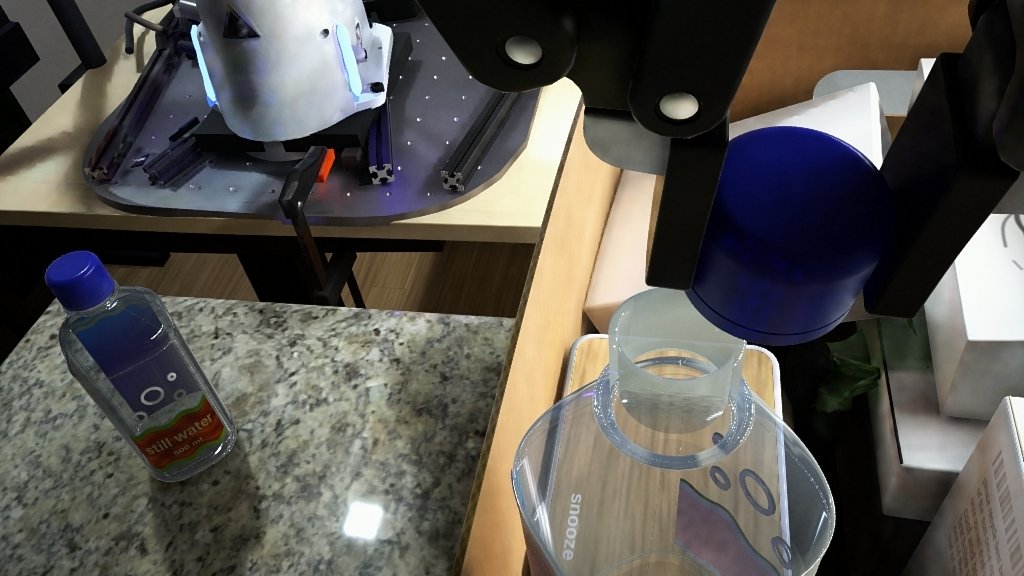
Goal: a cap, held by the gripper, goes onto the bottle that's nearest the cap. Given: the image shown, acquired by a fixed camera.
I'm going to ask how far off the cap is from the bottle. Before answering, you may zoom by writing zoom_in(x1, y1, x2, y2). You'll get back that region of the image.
zoom_in(420, 76, 920, 576)
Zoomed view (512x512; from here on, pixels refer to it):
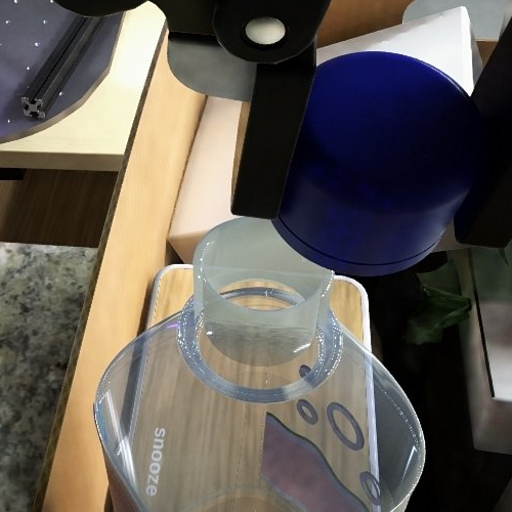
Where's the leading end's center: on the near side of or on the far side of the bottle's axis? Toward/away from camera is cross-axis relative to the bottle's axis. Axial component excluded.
Far side
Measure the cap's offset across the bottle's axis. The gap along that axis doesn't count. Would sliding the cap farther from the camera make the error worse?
Yes
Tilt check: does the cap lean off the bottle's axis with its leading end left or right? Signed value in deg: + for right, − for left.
-6
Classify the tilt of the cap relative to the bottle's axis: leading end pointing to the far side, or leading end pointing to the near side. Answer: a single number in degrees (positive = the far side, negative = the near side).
+13
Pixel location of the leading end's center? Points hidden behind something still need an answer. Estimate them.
(353, 197)
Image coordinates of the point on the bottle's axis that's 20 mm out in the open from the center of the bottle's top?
(268, 182)
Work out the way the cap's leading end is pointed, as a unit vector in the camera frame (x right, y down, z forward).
[0.05, 0.52, 0.85]
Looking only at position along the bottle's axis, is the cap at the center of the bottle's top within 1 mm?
No
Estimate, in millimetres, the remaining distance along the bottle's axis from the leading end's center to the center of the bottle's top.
12.5 mm
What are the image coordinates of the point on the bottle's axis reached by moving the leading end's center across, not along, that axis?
(266, 214)
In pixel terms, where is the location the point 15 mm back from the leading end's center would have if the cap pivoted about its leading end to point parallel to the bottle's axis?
(365, 129)
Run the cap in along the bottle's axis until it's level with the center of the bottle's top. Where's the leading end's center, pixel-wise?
(344, 247)
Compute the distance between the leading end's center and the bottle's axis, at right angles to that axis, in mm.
15.4
